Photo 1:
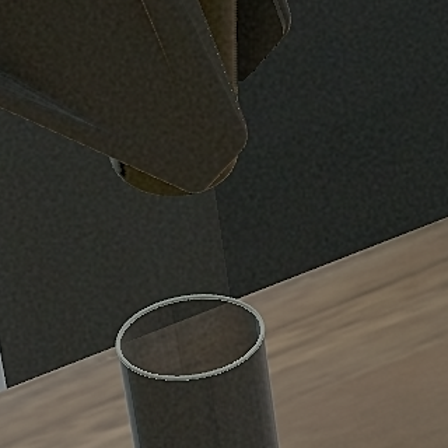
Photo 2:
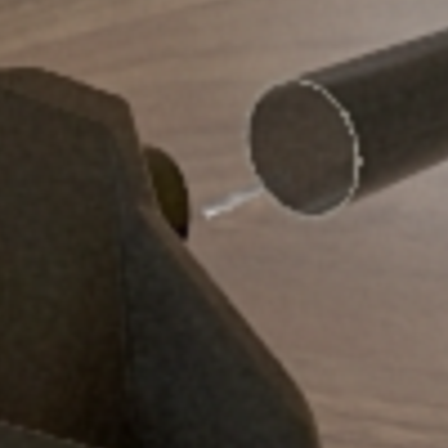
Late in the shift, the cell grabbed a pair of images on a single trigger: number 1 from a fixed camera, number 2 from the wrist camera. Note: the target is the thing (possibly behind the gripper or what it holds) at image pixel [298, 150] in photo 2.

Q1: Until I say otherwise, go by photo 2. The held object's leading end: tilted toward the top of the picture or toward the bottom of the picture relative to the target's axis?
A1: Down
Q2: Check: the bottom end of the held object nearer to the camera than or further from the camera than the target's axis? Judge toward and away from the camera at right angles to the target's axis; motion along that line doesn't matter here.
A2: Further
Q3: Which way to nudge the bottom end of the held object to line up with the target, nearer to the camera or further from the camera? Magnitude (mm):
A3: Nearer, 1.9 mm
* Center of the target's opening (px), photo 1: (189, 335)
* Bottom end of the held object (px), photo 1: (173, 154)
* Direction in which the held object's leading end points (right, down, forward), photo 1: [0.00, 0.68, 0.73]
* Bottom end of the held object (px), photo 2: (147, 210)
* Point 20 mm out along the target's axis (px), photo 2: (190, 191)
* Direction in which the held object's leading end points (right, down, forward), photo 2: [0.80, -0.05, 0.59]
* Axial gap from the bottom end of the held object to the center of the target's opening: 25.8 mm
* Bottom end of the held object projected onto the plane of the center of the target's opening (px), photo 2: (289, 155)
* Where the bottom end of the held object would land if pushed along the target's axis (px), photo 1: (200, 328)
